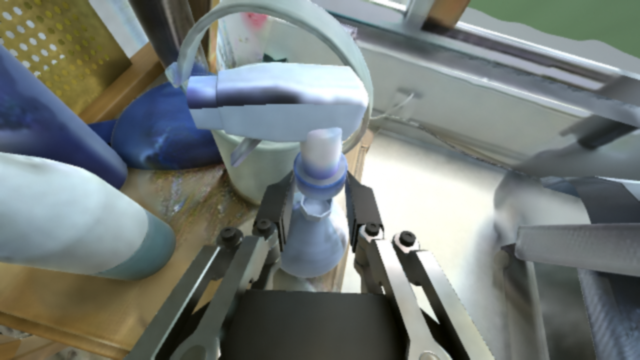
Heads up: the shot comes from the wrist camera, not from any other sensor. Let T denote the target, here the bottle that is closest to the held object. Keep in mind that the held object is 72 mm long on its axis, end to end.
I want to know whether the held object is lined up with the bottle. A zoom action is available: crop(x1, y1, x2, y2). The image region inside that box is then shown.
crop(240, 70, 430, 260)
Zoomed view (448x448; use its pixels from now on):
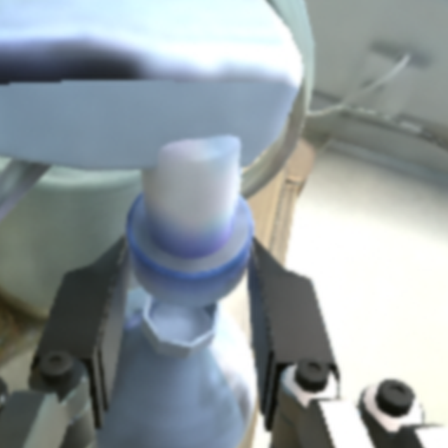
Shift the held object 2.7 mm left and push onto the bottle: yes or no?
No. That move goes the wrong way. Swing the held object's back end 7° right, pivoting on its leading end. Shift the held object 2.7 mm right. Then slide it straight on.
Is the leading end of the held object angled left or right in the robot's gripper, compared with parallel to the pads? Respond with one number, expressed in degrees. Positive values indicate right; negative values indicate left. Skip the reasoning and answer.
0
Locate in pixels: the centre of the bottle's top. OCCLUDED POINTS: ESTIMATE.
[182, 309]
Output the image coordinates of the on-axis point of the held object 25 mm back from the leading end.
[190, 199]
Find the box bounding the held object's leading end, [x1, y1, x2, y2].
[131, 208, 247, 307]
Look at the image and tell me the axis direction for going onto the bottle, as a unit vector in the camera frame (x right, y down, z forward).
[-0.13, 0.49, 0.86]
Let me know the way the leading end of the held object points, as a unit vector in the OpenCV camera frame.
[-0.01, 0.52, 0.86]
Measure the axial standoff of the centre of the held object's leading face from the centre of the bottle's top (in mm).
36.6 mm
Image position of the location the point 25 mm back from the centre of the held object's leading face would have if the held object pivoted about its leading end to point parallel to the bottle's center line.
[203, 202]
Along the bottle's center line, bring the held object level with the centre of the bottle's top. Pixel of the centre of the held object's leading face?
[174, 308]
